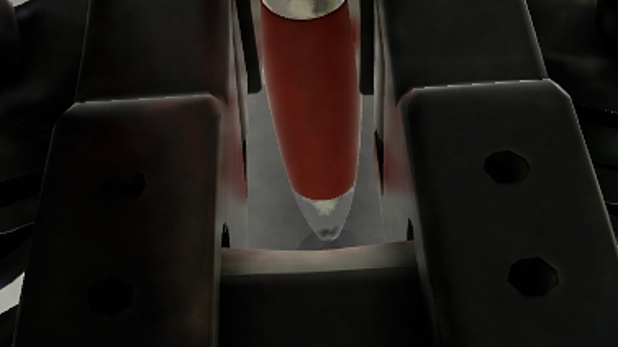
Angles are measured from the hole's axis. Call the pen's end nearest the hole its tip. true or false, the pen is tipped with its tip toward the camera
true
